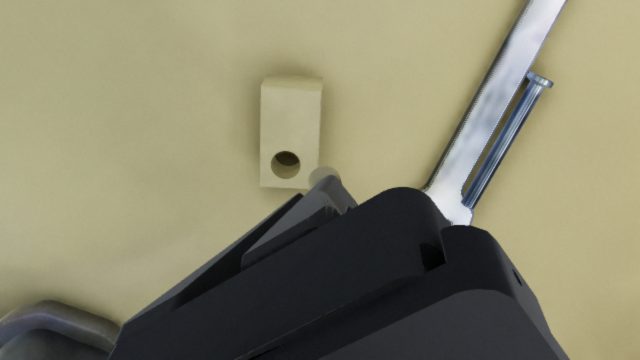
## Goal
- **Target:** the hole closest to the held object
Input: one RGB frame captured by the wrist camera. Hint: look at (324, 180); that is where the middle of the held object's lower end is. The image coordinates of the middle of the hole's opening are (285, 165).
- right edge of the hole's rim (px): (300, 167)
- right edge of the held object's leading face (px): (340, 181)
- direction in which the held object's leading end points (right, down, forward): [-0.08, -0.44, 0.89]
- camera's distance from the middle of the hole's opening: 23.0 cm
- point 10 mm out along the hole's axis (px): (283, 174)
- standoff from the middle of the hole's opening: 28.8 mm
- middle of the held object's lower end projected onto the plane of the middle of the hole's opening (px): (325, 152)
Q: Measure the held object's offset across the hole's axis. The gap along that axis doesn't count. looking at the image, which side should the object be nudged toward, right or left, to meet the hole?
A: left
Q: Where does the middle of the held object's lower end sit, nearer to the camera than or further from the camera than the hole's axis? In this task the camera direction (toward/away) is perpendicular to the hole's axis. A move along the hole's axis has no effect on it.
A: nearer
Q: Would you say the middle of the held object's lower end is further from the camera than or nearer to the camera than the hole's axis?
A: nearer
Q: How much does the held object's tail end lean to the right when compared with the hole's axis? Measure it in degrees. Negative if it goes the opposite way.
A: 6.2
